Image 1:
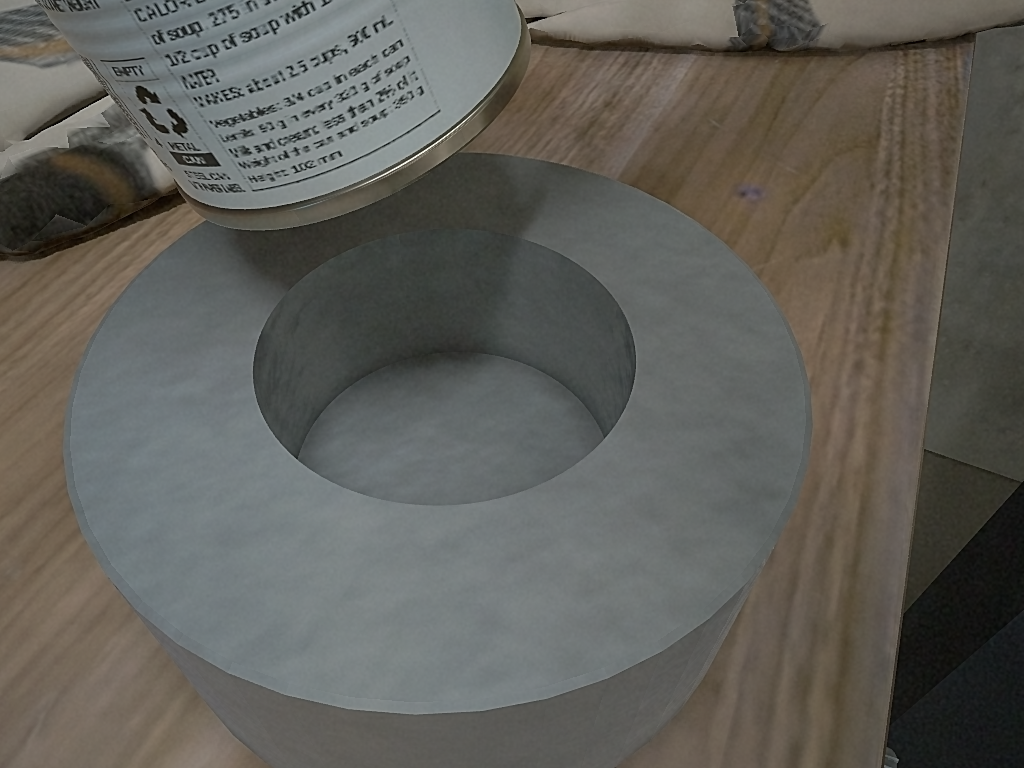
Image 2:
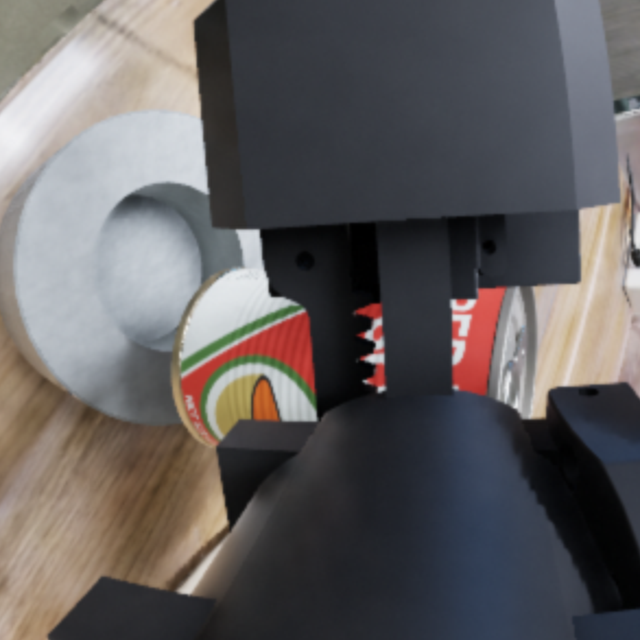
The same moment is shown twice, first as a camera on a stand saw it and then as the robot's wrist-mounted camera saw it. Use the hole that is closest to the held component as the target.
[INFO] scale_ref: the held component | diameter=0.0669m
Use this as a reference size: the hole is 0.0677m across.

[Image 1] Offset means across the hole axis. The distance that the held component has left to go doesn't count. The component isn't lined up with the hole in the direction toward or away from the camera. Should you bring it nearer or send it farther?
Nearer

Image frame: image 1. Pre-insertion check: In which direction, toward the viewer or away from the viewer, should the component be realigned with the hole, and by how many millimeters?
Toward the viewer, 34 mm

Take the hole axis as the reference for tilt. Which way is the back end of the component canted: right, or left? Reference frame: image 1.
It's canted left.

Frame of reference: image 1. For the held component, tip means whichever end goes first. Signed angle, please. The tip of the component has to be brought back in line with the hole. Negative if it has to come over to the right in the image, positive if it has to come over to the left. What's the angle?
19°
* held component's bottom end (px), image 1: (352, 103)
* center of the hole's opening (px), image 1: (446, 344)
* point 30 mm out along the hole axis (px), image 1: (438, 204)
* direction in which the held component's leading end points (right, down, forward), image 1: [0.30, 0.61, 0.73]
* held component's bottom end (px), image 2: (235, 358)
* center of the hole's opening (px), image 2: (173, 266)
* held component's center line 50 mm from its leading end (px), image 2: (359, 375)
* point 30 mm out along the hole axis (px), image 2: (211, 263)
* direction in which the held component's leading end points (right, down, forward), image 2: [-0.83, -0.01, 0.56]
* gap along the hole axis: 29 mm
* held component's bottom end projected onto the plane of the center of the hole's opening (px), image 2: (196, 351)
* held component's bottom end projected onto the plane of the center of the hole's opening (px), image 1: (371, 234)
